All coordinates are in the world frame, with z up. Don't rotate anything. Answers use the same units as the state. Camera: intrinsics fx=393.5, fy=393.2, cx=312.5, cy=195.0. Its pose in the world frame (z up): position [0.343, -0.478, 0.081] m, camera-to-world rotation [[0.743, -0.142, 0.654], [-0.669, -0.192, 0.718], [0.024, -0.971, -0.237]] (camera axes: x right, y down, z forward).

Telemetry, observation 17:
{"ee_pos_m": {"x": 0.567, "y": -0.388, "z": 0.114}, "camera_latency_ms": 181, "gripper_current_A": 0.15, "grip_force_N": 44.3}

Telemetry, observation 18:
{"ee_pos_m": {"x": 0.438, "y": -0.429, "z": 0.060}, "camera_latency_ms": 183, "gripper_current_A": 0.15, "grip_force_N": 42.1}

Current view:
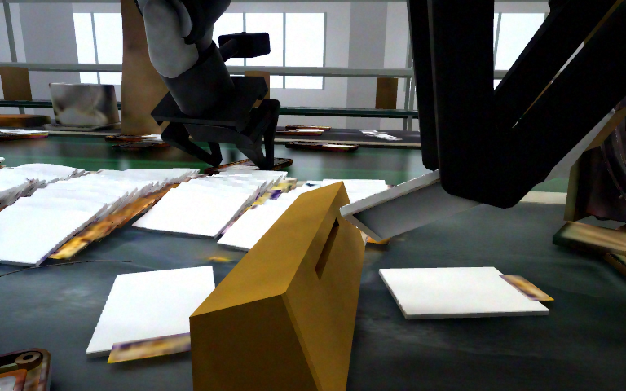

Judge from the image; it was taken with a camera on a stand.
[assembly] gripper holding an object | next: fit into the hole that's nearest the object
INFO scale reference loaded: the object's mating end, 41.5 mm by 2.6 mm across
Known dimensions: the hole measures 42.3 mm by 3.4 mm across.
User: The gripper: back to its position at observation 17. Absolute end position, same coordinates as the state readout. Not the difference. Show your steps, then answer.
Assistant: Now at {"x": 0.438, "y": -0.429, "z": 0.060}
Move by {"x": 0.129, "y": 0.041, "z": 0.054}
x: 0.438 + 0.129 = 0.567
y: -0.429 + 0.041 = -0.388
z: 0.060 + 0.054 = 0.114
Answer: {"x": 0.567, "y": -0.388, "z": 0.114}
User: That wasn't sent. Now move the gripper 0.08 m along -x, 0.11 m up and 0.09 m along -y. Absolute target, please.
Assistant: {"x": 0.358, "y": -0.519, "z": 0.170}
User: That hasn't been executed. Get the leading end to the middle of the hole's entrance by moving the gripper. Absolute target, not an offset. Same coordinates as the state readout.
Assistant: {"x": 0.433, "y": -0.422, "z": 0.055}
